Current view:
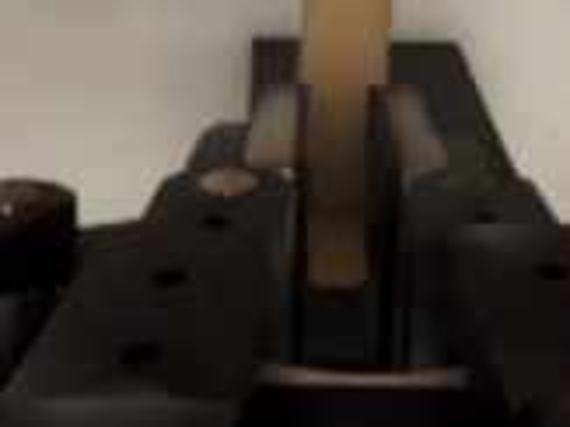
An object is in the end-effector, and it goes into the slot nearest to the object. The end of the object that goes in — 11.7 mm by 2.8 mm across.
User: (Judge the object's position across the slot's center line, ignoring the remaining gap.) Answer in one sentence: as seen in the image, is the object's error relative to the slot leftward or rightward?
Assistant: Its error is leftward.
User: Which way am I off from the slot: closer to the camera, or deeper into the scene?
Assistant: Deeper into the scene.
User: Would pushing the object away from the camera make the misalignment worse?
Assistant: Yes
